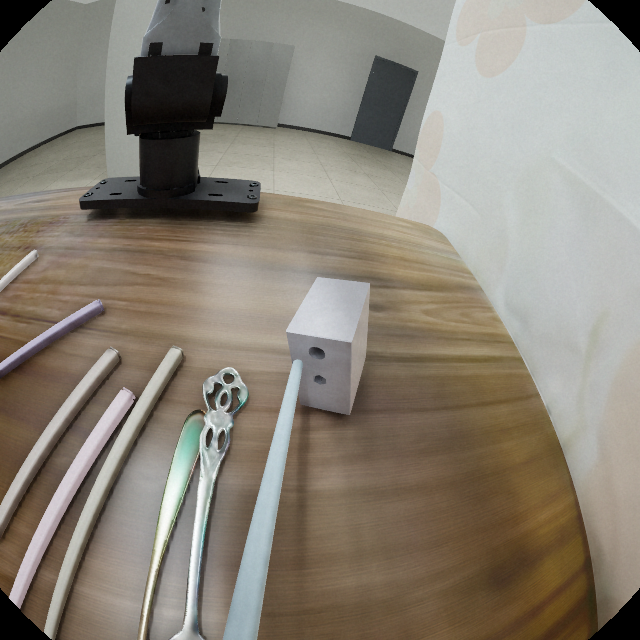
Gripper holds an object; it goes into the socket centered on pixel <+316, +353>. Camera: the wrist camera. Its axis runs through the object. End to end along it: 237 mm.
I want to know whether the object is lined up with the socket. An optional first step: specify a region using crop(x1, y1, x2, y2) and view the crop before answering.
crop(260, 320, 360, 420)
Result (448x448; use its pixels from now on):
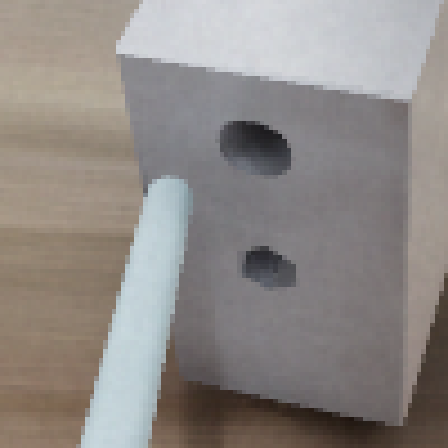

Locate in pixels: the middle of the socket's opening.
(254, 149)

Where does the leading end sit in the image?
(171, 191)

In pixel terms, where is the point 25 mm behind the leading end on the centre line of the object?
(131, 370)

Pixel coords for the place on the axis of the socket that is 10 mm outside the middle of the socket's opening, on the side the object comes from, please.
(219, 230)

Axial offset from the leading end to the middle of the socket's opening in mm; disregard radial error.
4.6 mm

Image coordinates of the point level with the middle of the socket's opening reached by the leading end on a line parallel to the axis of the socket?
(188, 155)

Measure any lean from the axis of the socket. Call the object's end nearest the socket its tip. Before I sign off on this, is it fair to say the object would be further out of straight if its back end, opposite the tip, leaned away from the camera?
No

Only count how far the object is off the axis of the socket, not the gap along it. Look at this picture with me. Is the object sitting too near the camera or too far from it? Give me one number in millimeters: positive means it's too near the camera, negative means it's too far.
-4.9 mm

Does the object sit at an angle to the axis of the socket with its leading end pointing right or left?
left

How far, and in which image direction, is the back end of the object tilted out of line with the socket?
8° to the right
